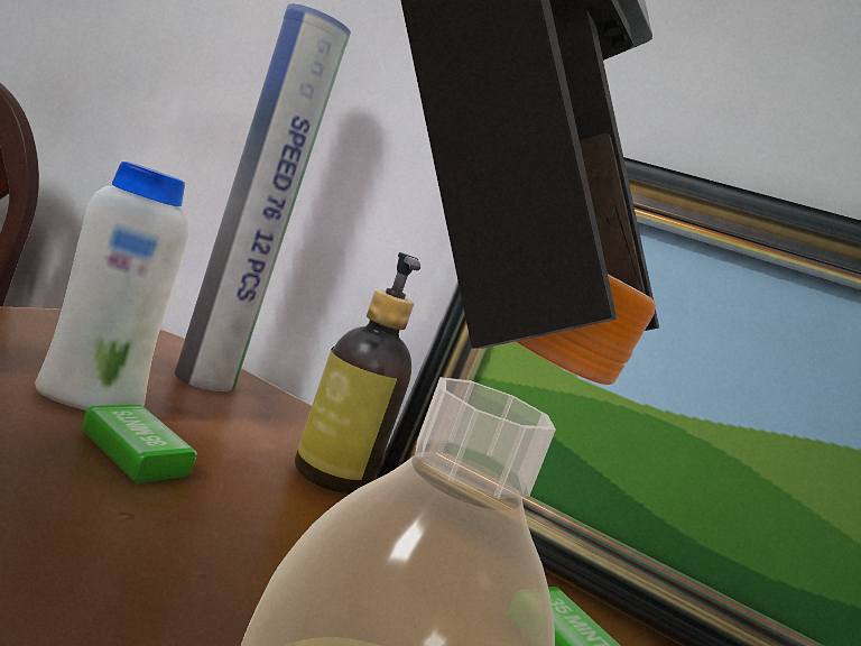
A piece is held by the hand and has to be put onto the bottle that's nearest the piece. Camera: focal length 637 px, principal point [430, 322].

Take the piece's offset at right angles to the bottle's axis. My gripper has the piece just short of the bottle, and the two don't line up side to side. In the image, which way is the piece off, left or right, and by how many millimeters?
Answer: Right, 5.3 mm
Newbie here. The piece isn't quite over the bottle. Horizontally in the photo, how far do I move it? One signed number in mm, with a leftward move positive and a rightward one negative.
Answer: +5.3 mm
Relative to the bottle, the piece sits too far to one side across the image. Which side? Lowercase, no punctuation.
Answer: right
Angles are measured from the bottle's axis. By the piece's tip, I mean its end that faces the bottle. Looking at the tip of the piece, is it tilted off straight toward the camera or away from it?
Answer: Away
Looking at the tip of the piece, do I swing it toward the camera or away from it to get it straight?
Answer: Toward
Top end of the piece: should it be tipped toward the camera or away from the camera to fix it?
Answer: away
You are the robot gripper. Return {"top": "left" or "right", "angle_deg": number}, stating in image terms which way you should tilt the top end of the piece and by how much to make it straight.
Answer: {"top": "left", "angle_deg": 9}
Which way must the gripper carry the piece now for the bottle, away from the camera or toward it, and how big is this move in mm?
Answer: Toward the camera, 4.2 mm.
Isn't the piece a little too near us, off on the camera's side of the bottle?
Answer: No
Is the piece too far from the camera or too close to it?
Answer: Too far from the camera, by 4.2 mm.
